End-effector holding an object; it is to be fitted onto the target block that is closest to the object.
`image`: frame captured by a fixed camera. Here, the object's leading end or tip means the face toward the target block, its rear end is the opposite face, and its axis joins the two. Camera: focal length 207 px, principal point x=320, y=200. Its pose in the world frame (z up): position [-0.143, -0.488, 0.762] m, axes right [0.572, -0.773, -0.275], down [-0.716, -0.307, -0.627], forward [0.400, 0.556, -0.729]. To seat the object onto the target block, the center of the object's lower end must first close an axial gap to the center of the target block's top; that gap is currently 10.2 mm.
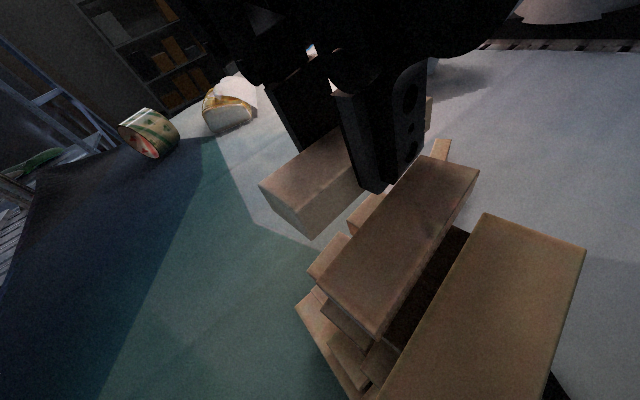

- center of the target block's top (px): x=403, y=221
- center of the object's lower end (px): x=356, y=167
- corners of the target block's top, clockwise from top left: x=419, y=152, x=482, y=168, x=375, y=339, x=312, y=282
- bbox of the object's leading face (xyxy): [272, 121, 430, 242]
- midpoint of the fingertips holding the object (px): x=349, y=150
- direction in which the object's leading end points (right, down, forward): [0.26, 0.69, 0.68]
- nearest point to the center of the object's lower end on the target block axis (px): x=403, y=205
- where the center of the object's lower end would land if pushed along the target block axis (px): x=359, y=183

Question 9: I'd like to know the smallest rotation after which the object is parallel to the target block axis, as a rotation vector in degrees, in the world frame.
[2, -4, 0]

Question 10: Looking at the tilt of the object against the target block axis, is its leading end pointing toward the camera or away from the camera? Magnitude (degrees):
toward, 5°

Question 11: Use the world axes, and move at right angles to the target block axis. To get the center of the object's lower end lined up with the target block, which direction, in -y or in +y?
-y

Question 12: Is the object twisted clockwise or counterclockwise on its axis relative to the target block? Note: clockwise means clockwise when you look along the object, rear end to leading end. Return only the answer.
clockwise

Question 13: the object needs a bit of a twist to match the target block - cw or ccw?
ccw

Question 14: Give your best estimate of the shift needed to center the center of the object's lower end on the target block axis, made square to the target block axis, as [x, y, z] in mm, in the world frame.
[-11.2, -25.0, 0.0]

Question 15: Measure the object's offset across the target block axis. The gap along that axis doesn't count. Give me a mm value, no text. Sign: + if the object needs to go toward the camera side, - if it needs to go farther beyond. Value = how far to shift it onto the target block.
22

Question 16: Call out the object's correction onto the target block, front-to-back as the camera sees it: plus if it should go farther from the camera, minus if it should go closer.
-22 mm

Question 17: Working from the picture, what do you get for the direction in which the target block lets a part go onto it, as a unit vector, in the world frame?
[0.00, 0.00, -1.00]
